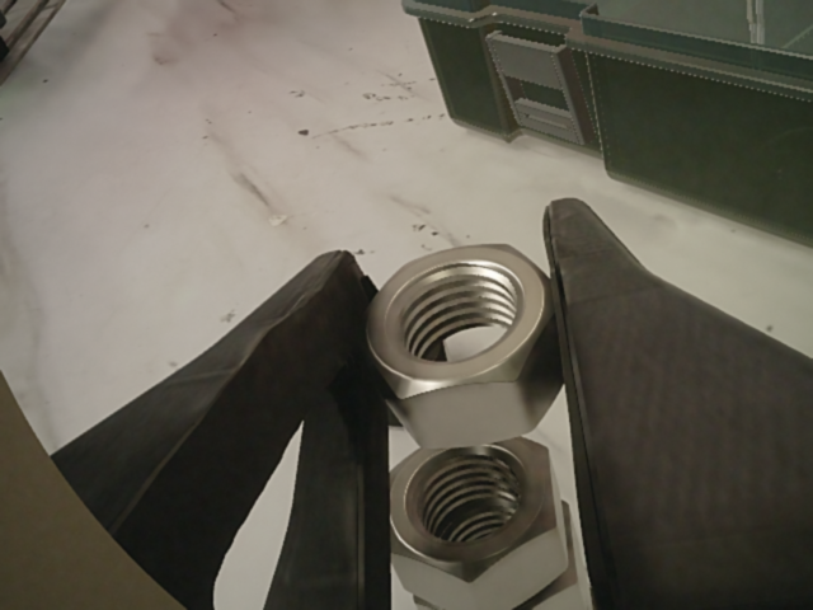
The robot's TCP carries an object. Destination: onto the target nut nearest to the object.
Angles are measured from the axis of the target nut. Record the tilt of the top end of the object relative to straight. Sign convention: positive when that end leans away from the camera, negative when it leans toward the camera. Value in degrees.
-4°
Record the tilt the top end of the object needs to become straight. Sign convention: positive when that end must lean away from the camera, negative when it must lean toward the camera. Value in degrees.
4°
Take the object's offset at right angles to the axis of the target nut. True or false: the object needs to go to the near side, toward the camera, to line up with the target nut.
True
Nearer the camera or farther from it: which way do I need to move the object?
Nearer the camera.
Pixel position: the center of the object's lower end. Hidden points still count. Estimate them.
(476, 373)
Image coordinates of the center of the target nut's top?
(464, 489)
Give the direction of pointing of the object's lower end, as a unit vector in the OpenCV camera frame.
[0.28, 0.69, 0.67]
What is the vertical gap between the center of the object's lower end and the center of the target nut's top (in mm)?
16.3 mm
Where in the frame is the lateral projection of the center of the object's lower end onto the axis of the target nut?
(433, 409)
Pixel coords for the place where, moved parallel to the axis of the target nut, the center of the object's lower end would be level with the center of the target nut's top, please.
(503, 455)
